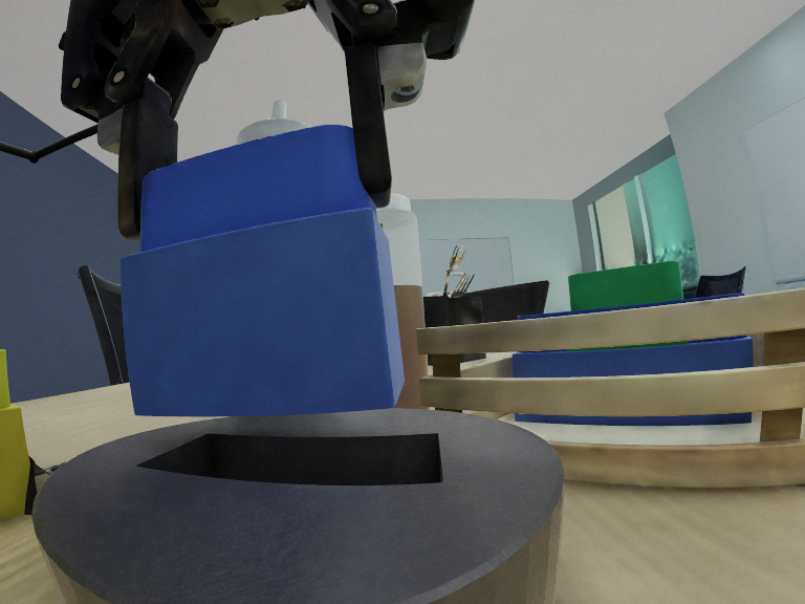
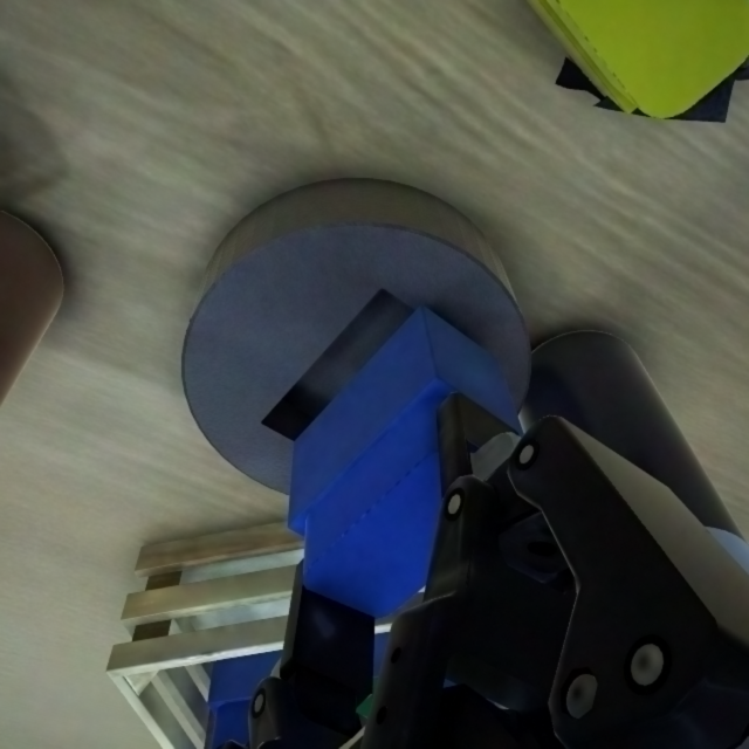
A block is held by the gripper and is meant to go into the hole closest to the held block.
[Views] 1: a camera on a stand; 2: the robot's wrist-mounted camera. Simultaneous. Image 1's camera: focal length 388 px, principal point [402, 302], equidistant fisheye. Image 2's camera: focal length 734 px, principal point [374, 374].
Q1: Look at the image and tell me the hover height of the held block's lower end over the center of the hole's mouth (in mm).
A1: 11
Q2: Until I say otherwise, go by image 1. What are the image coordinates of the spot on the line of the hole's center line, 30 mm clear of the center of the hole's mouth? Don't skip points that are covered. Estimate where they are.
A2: [280, 320]
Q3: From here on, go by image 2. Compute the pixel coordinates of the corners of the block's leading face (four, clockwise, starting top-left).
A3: [421, 303], [499, 360], [368, 487], [292, 443]
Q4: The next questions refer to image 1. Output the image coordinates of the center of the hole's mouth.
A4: [292, 456]
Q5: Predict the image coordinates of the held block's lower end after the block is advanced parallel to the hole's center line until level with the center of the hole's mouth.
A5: [275, 445]
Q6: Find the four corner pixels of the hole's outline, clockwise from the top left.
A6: [134, 465], [208, 433], [438, 433], [443, 482]
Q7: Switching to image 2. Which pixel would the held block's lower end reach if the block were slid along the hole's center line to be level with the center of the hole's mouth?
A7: [390, 381]
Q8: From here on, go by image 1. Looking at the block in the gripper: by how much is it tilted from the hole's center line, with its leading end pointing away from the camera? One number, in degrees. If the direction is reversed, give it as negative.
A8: +1
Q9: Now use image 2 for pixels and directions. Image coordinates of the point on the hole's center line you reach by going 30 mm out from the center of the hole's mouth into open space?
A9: [360, 446]
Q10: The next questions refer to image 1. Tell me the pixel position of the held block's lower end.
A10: [270, 401]
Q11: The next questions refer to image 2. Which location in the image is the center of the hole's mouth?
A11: [358, 384]
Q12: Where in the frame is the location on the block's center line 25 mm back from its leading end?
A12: [398, 454]
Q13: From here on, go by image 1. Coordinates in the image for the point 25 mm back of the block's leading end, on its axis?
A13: [258, 297]
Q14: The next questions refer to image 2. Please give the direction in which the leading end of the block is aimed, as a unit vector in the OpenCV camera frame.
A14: [-0.05, -0.54, 0.84]
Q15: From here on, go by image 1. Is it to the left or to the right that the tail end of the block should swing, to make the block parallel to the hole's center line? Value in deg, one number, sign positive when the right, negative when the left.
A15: +3
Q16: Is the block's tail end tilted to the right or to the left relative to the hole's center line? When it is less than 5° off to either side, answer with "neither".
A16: neither
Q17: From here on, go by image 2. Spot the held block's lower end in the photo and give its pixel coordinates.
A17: [392, 402]
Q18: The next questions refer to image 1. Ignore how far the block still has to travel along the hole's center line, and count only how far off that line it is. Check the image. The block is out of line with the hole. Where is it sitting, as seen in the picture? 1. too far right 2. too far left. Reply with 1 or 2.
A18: 2
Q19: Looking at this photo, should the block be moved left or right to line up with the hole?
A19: It should be moved right.
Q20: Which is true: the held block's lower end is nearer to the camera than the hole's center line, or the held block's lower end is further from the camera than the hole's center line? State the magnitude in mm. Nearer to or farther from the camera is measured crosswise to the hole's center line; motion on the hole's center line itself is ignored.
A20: 10 mm further
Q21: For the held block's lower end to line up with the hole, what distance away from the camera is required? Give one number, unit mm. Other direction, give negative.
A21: -10
